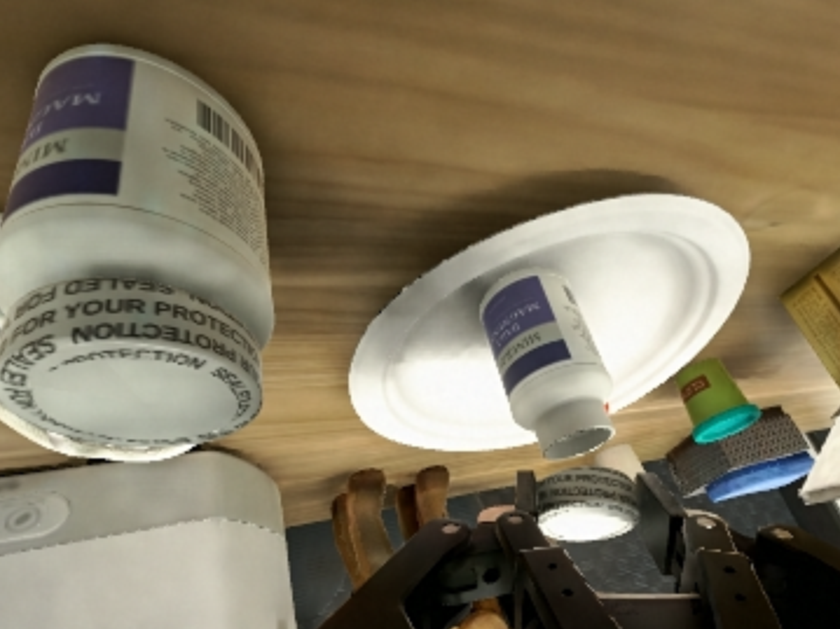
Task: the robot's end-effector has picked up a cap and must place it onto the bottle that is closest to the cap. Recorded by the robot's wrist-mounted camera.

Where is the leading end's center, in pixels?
(582, 487)

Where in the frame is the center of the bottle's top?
(578, 444)

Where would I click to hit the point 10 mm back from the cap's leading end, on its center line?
(585, 511)

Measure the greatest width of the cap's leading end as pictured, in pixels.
99

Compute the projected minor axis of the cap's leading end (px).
43

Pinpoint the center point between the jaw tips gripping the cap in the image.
(582, 494)

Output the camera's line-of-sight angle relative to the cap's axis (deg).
64

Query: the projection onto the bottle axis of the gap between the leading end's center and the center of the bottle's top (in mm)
18.7

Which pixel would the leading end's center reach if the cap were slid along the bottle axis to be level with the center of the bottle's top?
(567, 445)

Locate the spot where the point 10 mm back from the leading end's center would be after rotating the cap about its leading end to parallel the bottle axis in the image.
(591, 511)

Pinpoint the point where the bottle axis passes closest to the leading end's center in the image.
(594, 485)

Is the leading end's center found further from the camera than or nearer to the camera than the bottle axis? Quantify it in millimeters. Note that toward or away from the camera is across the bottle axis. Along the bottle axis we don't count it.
Hard to tell from this view: probably between 11.0 mm nearer and 3.0 mm further. I'd look again from closer, or from another side.

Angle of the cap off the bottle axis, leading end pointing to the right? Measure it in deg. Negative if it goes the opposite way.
12

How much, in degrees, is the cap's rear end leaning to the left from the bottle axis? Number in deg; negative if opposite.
12

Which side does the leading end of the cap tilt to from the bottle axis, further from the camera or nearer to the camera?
further
